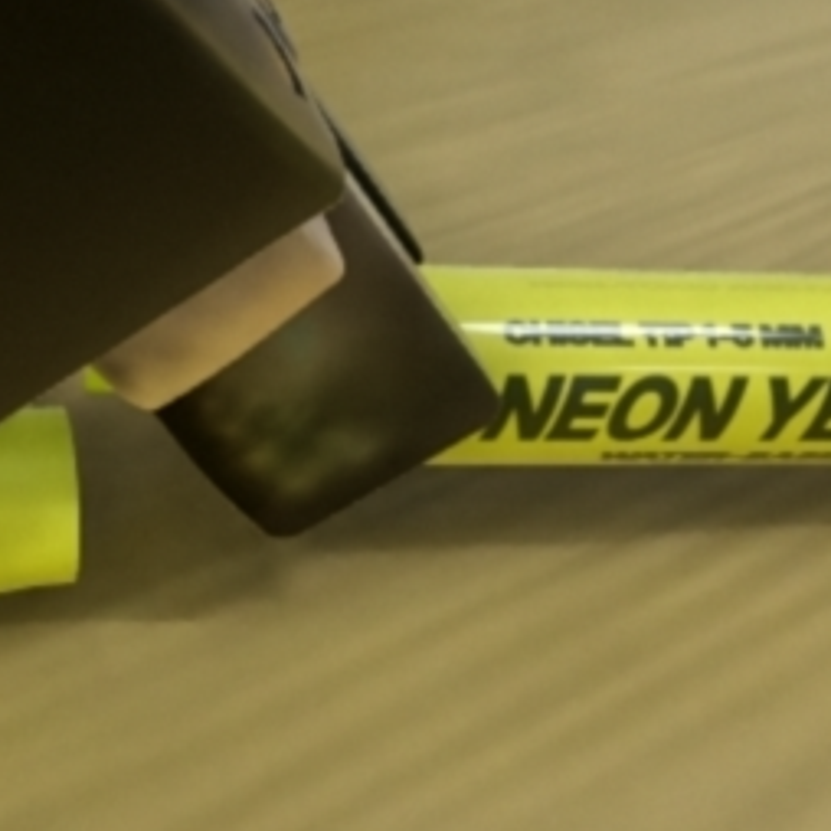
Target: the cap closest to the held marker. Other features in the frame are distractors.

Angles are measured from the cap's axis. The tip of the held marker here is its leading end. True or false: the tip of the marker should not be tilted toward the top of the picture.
True

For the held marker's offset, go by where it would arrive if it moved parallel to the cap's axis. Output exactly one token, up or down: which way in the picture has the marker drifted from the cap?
up

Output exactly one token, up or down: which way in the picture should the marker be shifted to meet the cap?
down

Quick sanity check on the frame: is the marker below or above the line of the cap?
Above

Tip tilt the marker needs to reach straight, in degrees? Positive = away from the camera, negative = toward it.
+3°

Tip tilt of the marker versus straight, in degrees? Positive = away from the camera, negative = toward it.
-3°
